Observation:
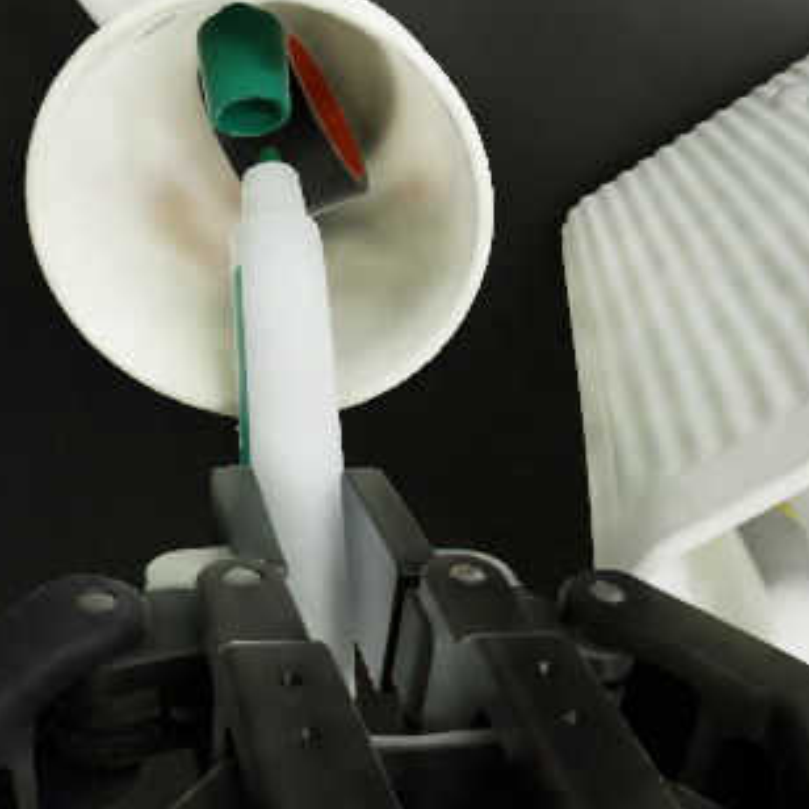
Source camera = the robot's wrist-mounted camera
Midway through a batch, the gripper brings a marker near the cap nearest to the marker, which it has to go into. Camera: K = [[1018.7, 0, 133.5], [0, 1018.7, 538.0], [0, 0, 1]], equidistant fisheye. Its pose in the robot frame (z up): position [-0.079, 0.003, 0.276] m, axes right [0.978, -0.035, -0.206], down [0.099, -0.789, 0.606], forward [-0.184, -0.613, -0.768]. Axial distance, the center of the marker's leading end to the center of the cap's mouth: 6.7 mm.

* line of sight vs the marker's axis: 51°
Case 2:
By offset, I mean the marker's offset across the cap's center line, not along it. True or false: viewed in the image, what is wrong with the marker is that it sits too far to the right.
True
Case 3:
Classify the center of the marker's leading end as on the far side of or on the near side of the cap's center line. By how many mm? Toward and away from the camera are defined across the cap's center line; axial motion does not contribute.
3.2 mm to the far side
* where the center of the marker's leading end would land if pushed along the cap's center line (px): x=265, y=124
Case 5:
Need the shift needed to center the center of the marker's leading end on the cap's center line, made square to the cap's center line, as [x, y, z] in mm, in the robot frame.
[-3.1, 2.1, 2.5]
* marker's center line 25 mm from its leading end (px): x=276, y=250
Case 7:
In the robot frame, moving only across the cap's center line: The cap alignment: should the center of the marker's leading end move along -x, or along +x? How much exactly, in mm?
3.1 mm -x
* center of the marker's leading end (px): x=268, y=150
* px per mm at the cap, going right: 4.9
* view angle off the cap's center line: 56°
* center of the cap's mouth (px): x=250, y=116
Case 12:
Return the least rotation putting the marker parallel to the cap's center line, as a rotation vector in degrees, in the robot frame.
[7, 1, -1]
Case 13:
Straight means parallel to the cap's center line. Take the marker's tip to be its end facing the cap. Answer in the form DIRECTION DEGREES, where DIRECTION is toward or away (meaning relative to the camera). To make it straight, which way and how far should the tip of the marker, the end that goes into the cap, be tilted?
toward 7
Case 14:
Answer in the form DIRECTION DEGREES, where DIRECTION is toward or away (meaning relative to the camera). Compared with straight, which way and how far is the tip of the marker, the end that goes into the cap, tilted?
away 7
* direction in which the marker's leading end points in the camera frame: [0.00, -0.95, 0.30]
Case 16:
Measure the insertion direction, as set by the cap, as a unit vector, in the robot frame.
[-0.15, 0.67, -0.73]
